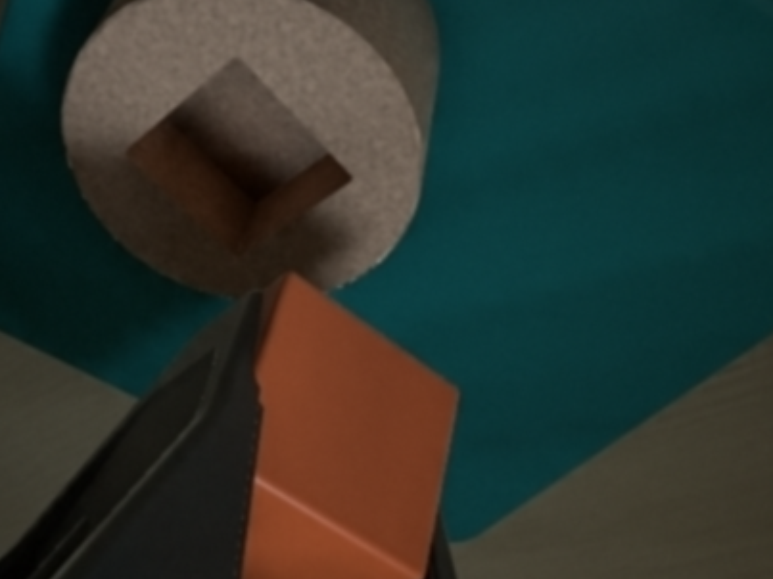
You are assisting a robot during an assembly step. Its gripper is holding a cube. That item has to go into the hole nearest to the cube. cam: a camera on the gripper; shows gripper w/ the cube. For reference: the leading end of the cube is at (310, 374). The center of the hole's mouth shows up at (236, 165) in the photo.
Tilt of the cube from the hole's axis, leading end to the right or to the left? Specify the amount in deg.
2.5° right
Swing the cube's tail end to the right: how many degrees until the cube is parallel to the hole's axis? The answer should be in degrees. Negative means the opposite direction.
2.5
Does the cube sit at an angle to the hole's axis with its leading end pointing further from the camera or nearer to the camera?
Nearer
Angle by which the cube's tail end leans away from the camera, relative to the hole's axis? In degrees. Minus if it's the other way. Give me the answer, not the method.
6.1
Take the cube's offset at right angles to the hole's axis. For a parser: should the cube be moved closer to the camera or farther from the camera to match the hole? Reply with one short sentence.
It should be moved farther from the camera.
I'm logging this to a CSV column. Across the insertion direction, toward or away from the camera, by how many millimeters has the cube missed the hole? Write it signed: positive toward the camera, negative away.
7.5
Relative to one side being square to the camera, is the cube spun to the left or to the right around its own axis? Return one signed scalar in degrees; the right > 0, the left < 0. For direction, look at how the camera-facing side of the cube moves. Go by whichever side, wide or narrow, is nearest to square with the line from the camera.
26.9
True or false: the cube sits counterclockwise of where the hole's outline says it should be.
True.
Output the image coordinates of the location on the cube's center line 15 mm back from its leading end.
(284, 461)
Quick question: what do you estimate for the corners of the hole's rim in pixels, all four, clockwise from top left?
(122, 152), (236, 54), (355, 179), (236, 257)
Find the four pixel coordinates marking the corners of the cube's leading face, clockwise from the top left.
(173, 361), (290, 265), (463, 388), (327, 459)
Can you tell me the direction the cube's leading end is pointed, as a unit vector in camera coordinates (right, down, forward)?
[0.28, -0.78, 0.56]
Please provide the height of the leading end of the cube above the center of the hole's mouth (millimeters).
50.9
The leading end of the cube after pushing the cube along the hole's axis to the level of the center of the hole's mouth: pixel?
(359, 166)
